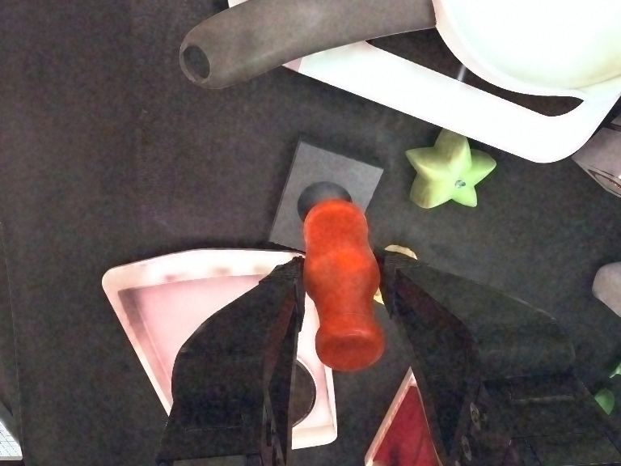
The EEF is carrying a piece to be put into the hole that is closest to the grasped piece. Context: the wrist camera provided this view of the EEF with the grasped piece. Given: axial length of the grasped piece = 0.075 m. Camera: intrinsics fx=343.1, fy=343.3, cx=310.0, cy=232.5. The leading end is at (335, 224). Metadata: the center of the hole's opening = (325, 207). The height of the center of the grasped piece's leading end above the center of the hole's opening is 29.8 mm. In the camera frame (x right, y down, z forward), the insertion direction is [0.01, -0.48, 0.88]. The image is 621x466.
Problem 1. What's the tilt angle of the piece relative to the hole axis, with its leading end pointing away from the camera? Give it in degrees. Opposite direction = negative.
-4
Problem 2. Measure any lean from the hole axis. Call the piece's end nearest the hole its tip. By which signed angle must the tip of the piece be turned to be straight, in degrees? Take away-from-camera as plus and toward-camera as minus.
+4°
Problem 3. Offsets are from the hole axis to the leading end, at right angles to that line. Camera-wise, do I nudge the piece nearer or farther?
farther
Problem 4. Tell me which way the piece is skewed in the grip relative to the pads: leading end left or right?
right
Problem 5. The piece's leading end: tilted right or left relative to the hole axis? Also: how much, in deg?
left, 1°
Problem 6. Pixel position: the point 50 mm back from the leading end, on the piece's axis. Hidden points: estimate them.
(344, 296)
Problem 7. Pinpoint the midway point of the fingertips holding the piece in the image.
(338, 256)
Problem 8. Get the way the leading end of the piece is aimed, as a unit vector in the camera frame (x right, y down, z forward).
[-0.01, -0.53, 0.85]
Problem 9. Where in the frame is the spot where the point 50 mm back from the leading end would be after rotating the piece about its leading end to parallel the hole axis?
(342, 289)
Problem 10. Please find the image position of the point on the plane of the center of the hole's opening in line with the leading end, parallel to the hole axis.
(332, 200)
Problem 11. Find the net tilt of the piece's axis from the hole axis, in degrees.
4°
